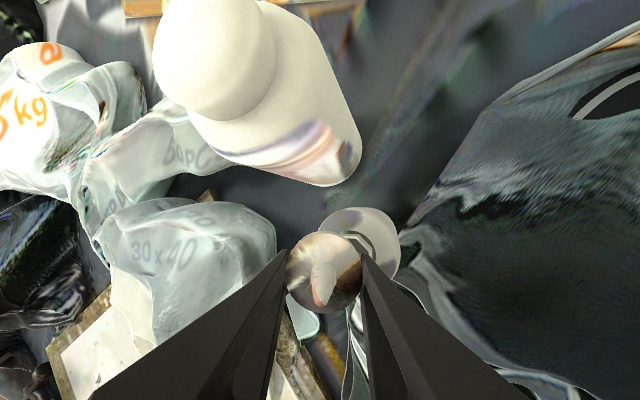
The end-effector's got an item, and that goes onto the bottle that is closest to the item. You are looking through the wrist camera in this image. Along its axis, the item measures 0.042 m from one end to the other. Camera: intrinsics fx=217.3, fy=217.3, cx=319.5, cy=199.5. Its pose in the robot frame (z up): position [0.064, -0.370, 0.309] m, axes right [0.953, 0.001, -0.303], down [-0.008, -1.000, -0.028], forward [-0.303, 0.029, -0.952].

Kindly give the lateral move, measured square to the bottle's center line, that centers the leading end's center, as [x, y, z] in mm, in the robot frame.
[7.2, -2.4, 0.0]

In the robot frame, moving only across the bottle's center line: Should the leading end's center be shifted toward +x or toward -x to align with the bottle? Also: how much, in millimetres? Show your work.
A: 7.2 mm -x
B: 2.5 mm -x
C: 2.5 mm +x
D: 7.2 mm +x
Move to the right ≈ 7.2 mm, along [1.00, 0.00, 0.00]
Move toward the bottom of the picture ≈ 2.4 mm, along [0.00, -1.00, 0.00]
x: 7.2 × 1.0 + 2.4 × 0.0 = 7.2 mm
=> D

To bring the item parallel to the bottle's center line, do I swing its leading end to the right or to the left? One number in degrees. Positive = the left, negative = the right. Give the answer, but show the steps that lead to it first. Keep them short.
Leading end at [324, 265]
30 mm back along its center line: [322, 287]
If it were straight, that would be at [302, 285]
The difference has a component of 18.7 px to the right
At about 2.42 px/mm, that's 18.7 / 2.42 = 7.7 mm
Its back end leans asin(7.7 / 30) = 15° that way, so its leading end points to the left
=> -15

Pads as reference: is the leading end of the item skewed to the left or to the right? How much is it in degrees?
Right, 1°

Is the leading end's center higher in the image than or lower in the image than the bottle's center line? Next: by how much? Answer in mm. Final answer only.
Higher, 2.4 mm

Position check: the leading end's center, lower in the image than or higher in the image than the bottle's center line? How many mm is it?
Higher, 2.4 mm

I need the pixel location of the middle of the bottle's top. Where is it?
[347, 259]

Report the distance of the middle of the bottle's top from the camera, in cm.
14.5 cm

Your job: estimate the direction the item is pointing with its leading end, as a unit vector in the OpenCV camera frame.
[0.05, 0.02, 1.00]

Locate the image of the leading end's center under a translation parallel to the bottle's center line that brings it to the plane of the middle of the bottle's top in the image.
[336, 254]

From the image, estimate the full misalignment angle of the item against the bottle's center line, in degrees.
15°
